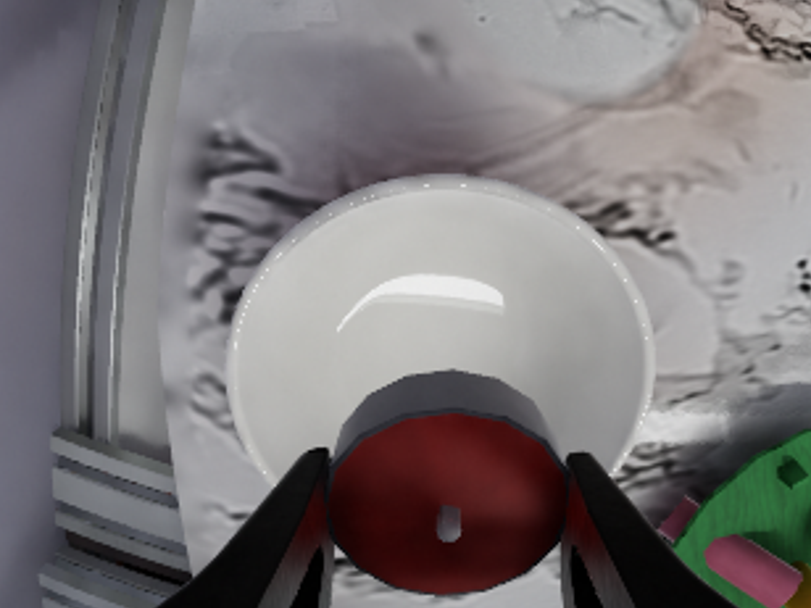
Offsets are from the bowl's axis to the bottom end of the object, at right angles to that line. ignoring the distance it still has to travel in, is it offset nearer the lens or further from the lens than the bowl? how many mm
nearer the lens, 13.8 mm
